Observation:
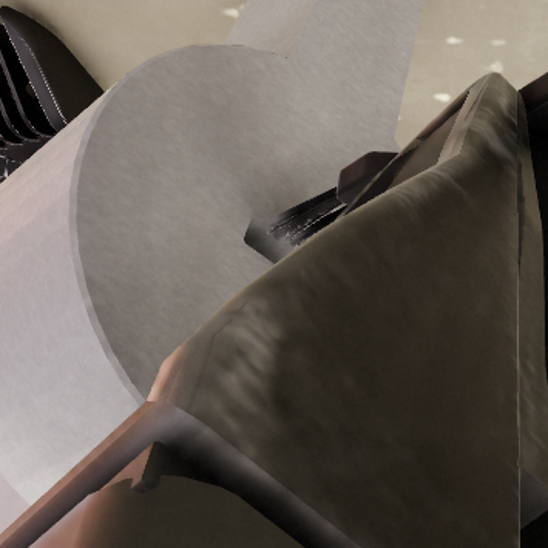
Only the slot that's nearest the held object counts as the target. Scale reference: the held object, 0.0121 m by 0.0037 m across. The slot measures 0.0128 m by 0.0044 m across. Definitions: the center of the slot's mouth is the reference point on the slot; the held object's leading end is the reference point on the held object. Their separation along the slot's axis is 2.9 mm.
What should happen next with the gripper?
Twist the held object 10 degrees clockwise, as seen from its back end. Then push it straight in.
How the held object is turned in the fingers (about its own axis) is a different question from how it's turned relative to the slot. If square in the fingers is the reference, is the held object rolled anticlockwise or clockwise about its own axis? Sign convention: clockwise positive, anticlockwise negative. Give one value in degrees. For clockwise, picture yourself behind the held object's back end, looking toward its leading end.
-17
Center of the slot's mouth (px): [289, 257]
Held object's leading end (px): [306, 249]
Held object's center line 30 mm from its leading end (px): [483, 144]
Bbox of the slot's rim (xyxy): [242, 213, 335, 300]
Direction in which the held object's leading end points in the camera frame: [-0.61, 0.41, 0.67]
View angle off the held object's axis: 44 degrees
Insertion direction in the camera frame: [-0.62, 0.42, 0.67]
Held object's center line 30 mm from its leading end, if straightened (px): [484, 144]
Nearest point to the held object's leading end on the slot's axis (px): [304, 248]
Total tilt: 0 degrees
